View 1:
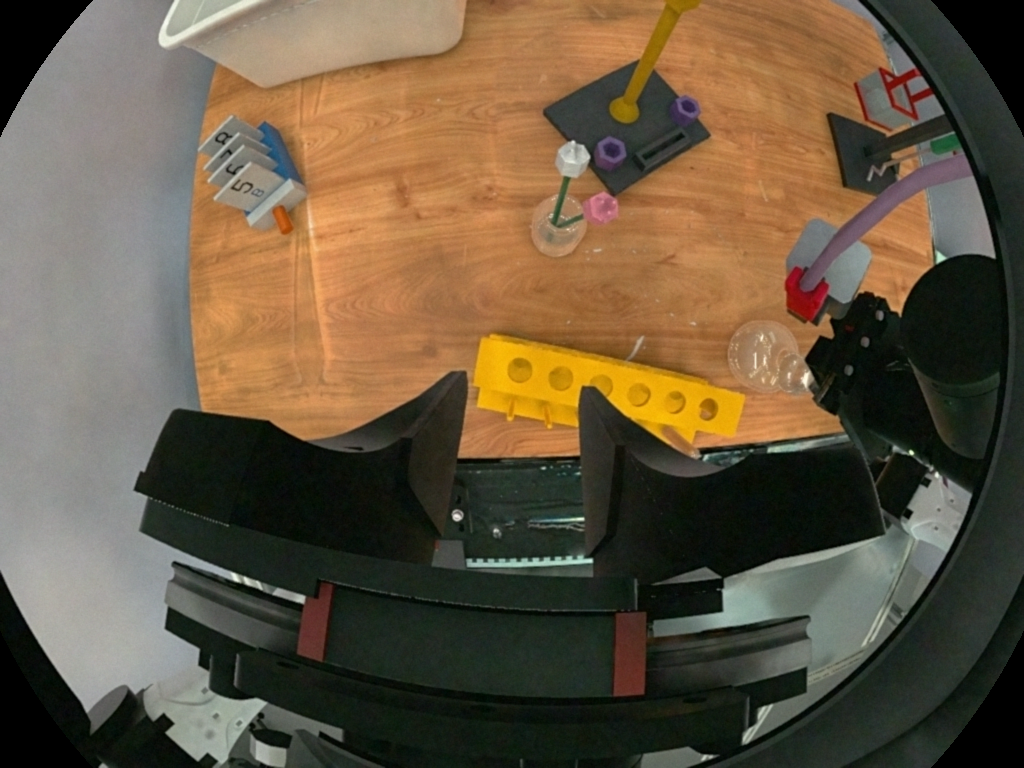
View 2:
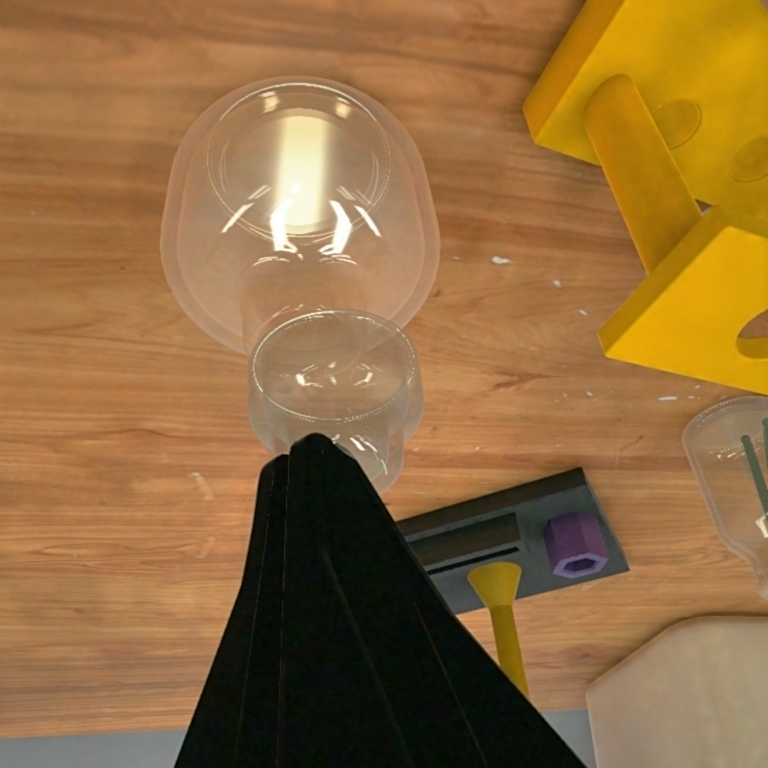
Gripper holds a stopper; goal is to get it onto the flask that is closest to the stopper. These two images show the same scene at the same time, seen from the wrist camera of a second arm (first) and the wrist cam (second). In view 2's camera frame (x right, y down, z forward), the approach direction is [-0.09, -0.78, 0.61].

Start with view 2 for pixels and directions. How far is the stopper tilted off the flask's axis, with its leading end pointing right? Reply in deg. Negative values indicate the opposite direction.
0
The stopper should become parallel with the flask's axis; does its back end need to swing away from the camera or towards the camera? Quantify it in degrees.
away, 3 deg
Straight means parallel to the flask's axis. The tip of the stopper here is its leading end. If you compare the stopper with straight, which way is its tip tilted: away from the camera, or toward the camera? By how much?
Away from the camera, 3 degrees
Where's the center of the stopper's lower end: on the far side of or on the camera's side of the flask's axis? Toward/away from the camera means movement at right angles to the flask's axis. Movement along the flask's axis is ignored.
camera's side
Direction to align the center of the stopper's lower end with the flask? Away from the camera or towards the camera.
away
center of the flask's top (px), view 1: (787, 361)
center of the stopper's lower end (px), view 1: (791, 372)
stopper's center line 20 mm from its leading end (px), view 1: (804, 377)
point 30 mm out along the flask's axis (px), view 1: (805, 365)
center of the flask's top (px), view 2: (306, 345)
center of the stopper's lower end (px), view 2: (334, 369)
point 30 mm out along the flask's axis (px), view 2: (310, 447)
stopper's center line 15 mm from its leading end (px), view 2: (337, 420)
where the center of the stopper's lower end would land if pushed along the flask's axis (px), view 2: (331, 322)
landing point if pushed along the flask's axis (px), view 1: (782, 370)
